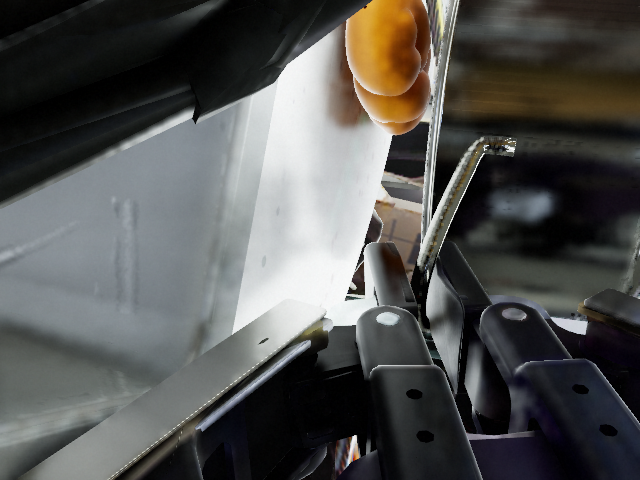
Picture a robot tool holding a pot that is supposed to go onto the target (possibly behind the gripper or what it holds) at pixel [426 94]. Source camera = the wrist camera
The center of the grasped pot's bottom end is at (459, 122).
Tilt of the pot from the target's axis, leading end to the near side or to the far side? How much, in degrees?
far side, 1 degree
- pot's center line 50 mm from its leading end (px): (618, 137)
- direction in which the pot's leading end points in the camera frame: [-0.95, -0.14, 0.29]
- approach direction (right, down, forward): [-0.95, -0.15, 0.27]
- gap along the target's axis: 13.0 mm
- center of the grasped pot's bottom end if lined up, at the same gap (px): (464, 97)
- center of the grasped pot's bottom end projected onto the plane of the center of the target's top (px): (421, 118)
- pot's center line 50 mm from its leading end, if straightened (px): (618, 137)
